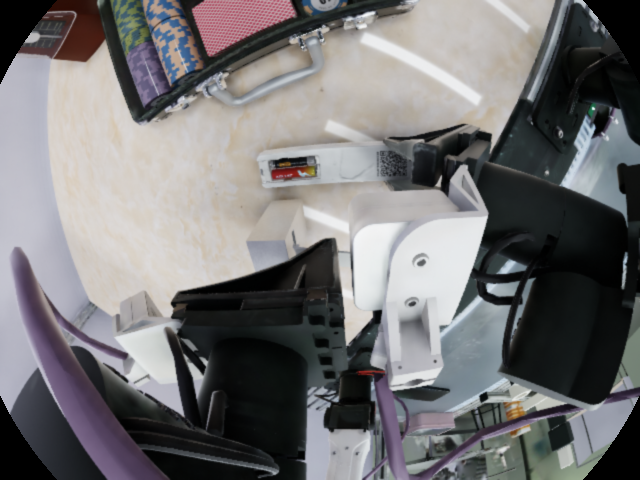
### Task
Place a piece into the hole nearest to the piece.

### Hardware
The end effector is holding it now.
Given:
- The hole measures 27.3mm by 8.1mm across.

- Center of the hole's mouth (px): (294, 242)
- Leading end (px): (297, 252)
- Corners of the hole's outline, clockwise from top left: (293, 228), (297, 252), (296, 257), (291, 232)
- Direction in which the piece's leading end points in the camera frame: [-0.94, -0.07, 0.34]
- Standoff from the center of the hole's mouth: 6.0 mm
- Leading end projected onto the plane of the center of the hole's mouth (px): (290, 253)

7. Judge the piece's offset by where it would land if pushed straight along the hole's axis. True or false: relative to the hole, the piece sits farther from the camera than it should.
False

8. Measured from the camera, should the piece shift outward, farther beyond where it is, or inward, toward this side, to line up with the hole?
Outward

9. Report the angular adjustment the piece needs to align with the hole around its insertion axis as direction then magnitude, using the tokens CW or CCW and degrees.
CW 23

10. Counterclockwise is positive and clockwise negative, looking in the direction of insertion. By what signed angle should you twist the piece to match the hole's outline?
-23°

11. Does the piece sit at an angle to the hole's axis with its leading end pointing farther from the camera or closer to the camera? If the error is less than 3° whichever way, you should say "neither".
Farther

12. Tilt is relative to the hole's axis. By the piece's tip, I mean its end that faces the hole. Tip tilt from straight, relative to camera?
11° away from the camera.

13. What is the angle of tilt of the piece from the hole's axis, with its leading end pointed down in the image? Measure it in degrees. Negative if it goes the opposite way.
-6

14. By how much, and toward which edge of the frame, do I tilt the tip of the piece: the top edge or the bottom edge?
6° toward the bottom edge

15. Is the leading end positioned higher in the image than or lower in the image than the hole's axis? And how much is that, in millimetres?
Lower, 9.1 mm

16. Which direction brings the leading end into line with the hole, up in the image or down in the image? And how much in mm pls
Up, 9.1 mm
